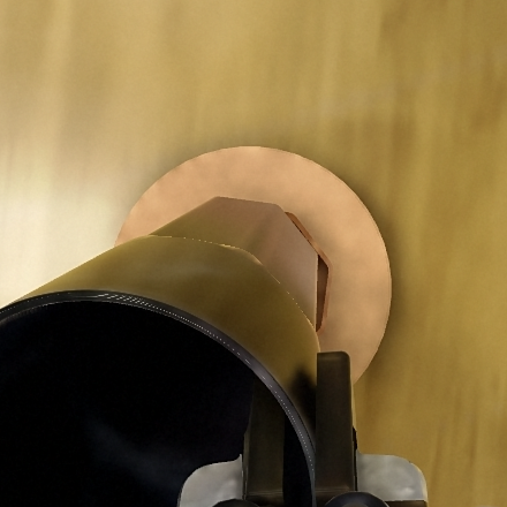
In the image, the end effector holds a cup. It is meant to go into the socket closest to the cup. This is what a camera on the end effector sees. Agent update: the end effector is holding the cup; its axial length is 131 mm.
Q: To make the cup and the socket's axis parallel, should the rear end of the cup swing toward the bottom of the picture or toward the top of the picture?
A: up

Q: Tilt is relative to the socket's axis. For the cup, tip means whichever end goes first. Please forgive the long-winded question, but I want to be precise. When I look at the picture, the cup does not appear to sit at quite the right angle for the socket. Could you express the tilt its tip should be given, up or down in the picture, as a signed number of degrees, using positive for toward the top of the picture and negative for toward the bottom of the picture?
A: -19°

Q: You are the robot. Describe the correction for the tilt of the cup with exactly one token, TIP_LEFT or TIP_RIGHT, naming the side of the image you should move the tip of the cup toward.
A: TIP_LEFT

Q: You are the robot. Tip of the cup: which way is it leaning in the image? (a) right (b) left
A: a

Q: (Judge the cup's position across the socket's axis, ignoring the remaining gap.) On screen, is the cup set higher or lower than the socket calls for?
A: higher

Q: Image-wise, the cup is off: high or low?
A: High

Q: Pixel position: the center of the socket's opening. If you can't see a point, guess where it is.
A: [249, 288]

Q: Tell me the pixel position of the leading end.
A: [240, 271]

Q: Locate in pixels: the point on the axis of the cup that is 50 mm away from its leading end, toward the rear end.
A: [207, 327]

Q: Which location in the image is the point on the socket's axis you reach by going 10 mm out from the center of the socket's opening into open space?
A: [248, 287]

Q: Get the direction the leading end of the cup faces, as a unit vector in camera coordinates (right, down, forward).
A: [0.14, -0.32, 0.94]

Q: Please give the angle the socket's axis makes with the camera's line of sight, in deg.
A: 2°

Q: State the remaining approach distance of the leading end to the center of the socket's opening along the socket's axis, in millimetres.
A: Unclear from nearly end-on: roughly 0 to 16 mm. A look from the side would help.

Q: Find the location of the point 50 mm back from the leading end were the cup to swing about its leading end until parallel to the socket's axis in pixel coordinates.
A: [232, 266]

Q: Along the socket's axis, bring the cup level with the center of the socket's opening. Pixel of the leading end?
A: [242, 272]

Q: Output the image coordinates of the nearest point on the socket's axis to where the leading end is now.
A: [248, 287]

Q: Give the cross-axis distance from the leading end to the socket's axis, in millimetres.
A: 6 mm
